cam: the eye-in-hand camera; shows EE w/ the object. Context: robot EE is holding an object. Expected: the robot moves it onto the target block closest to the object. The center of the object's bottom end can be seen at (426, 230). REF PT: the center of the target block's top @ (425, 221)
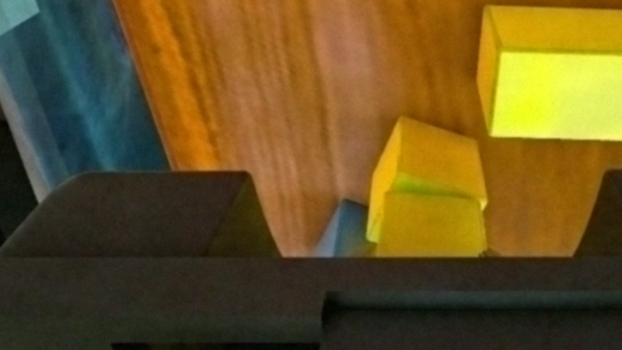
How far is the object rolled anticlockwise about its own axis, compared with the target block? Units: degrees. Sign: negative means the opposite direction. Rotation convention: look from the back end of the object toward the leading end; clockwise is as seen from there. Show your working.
Across its leading end, its midline runs from (379, 226) to (473, 235)
Matched to the target block, that would run from (382, 217) to (469, 243)
So it's rolled about 15° anticlockwise
Final answer: 15

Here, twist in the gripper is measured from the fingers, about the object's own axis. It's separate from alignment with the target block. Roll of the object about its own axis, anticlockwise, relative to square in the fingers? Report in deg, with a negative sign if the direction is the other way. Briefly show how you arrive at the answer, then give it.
Across its leading end, its midline runs from (379, 226) to (473, 235)
Square in the fingers, that would run from (379, 230) to (474, 230)
So it's rolled about 8° clockwise
Final answer: -8

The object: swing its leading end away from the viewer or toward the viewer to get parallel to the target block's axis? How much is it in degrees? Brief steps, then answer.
Leading end at (426, 230)
10 mm back along its center line: (427, 258)
If it were straight, that would be at (427, 258)
The difference has a component of 0.4 px away from the viewer
At about 2.49 px/mm, that's 0.4 / 2.49 = 0.2 mm
Its back end leans asin(0.2 / 10) = 1° that way, so its leading end points toward the viewer
Final answer: 1° away

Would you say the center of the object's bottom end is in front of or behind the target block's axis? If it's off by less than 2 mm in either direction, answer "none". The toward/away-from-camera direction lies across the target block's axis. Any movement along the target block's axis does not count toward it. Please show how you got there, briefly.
Leading end at (426, 230), target block at (425, 221)
Gap along the axis ≈ 1.1 mm
Pushed straight on, it lands at (426, 227)
Its miss has a component of 6.4 px away from the viewer
Scale that way ≈ 2.43 px/mm
Offset = 6.4 / 2.43 = 2.6 mm
Final answer: behind

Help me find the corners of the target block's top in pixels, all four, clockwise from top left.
(397, 172), (490, 201), (451, 266), (364, 241)

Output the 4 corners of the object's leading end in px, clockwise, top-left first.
(384, 188), (481, 198), (465, 269), (375, 260)

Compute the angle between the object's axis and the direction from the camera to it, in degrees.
48
